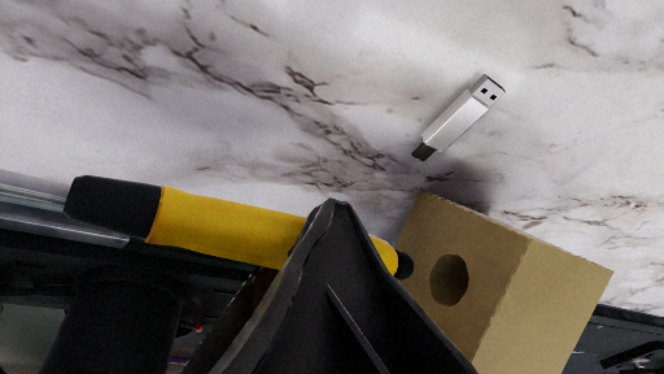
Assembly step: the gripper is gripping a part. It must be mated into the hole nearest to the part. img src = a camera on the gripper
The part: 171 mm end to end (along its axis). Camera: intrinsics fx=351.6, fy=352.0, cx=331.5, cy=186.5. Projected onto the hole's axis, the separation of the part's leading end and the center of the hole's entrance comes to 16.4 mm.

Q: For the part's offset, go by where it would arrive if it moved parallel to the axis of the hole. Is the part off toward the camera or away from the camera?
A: away from the camera
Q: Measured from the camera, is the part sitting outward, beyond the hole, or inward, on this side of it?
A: Outward
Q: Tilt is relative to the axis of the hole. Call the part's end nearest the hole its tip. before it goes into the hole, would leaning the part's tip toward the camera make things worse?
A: no
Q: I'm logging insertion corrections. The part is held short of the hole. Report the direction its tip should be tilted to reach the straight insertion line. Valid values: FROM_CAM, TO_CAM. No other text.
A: TO_CAM
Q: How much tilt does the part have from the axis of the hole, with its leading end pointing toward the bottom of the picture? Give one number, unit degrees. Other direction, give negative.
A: -3
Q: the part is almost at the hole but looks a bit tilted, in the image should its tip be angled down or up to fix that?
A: its tip should be angled down.
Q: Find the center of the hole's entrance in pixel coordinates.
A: [448, 279]
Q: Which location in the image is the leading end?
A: [407, 267]
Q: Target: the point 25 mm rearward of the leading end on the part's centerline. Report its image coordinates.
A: [364, 258]
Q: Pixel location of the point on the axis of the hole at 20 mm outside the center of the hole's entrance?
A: [411, 269]
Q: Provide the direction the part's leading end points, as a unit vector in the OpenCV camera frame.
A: [0.80, 0.27, 0.54]
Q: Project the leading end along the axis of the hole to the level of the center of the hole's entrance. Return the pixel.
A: [435, 275]
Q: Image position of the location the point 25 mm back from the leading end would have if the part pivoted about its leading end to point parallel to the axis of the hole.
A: [359, 253]
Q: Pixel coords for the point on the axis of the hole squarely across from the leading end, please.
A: [418, 271]
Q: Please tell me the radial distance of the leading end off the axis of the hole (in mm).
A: 7.7
